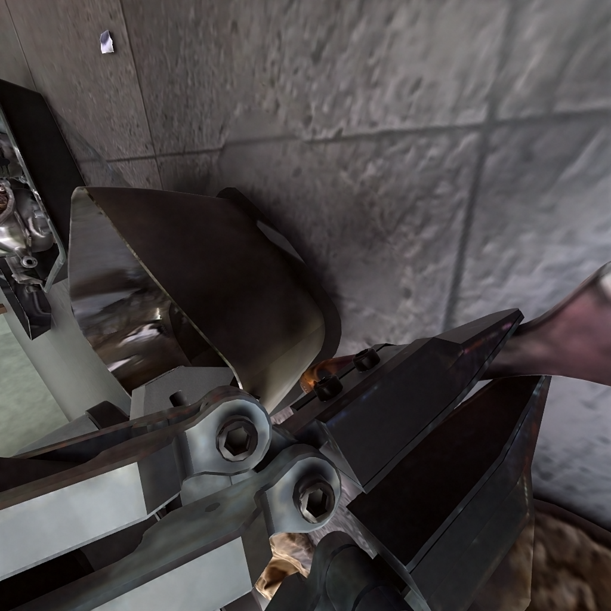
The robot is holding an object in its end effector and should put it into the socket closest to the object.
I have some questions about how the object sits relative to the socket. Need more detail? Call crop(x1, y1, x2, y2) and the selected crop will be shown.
crop(130, 300, 380, 550)
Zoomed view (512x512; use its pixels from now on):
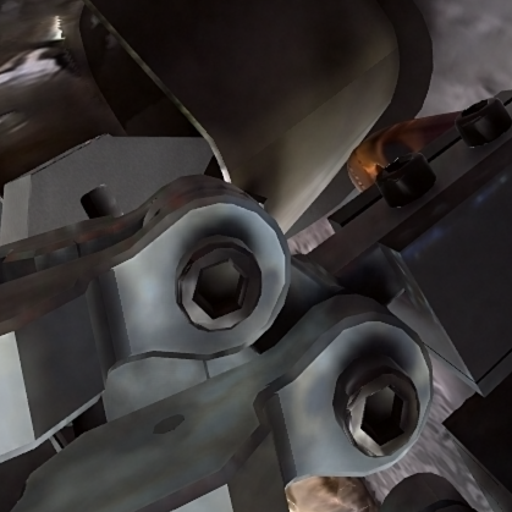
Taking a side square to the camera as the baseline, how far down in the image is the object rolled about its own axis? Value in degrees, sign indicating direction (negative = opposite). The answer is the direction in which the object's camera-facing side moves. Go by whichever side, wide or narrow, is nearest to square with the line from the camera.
+26
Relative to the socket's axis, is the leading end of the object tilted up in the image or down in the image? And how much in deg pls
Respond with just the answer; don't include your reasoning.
0 degrees
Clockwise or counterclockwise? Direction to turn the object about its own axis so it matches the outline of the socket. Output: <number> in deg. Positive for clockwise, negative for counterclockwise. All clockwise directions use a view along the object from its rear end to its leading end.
+1
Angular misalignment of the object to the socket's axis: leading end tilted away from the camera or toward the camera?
Away
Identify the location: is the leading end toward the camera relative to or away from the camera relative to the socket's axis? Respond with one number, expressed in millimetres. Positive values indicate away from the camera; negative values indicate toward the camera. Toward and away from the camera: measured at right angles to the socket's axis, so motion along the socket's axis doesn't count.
+3
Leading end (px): [359, 172]
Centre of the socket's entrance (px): [104, 213]
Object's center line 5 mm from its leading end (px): [371, 170]
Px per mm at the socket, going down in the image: 2.3
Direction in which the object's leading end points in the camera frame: [-0.54, 0.30, 0.78]
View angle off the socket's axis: 18 degrees
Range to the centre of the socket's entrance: 30.3 cm
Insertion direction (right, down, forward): [-0.64, 0.29, 0.71]
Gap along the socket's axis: 173 mm
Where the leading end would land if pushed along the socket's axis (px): [112, 212]
